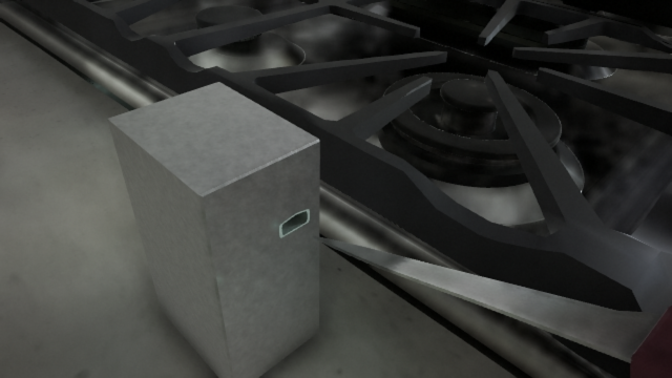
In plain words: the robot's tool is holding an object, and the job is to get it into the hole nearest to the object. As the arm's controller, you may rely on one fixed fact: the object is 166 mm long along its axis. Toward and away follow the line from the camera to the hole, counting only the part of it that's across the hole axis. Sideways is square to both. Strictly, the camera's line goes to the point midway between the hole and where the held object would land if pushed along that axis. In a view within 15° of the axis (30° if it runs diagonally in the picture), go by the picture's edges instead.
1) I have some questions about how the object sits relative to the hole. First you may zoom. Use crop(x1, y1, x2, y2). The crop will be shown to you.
crop(230, 190, 390, 350)
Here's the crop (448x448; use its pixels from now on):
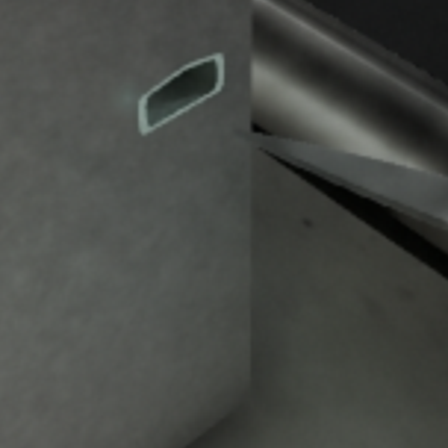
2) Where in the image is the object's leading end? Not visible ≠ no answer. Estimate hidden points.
(233, 132)
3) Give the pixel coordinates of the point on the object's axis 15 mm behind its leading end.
(344, 166)
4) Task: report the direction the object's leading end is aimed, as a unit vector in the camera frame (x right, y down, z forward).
[-0.67, -0.12, 0.73]
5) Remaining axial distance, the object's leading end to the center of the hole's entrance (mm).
8 mm
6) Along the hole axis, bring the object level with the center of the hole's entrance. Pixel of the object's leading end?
(181, 93)
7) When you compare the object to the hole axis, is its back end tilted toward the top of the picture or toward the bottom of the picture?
Up
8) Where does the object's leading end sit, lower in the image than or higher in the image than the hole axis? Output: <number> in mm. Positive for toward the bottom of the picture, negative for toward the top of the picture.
0
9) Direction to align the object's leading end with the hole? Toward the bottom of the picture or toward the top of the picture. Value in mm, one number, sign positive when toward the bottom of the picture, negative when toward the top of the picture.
0
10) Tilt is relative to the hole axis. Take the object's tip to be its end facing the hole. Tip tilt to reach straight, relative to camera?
16° toward the camera.
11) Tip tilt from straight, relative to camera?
16° away from the camera.
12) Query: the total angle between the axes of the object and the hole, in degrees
21
